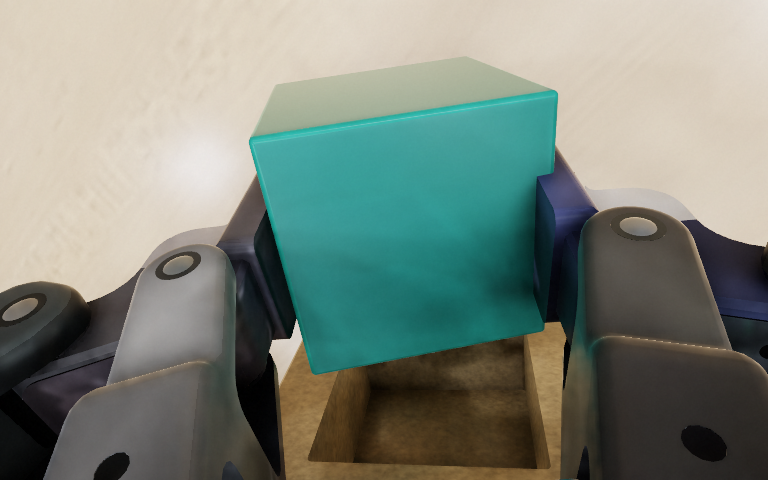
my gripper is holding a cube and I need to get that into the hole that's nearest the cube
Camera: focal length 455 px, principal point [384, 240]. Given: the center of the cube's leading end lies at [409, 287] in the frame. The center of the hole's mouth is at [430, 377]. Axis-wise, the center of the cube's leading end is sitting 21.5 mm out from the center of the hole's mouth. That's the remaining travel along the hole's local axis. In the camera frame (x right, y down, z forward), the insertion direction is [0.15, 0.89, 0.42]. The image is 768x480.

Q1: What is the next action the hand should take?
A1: Tilt the cube's back end 4° farther from the camera, pivoting on its leading end. Twist it 16° clockwise, as seen from its back end. Move the cube 2.0 mm right and 6.0 mm closer to the camera. Then guide it straight in.
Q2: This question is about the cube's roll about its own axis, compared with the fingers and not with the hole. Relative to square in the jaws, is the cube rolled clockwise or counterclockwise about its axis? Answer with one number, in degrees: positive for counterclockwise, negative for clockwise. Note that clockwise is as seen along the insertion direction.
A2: 10
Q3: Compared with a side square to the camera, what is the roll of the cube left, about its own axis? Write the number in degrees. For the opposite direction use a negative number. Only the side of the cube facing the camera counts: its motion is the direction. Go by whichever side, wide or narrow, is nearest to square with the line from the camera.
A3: -7
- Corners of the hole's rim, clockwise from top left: [356, 320], [523, 315], [552, 470], [306, 461]
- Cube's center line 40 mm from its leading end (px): [389, 111]
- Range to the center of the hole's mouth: 11.3 cm
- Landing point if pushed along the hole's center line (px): [420, 361]
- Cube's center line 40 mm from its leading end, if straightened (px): [382, 110]
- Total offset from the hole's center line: 6.4 mm
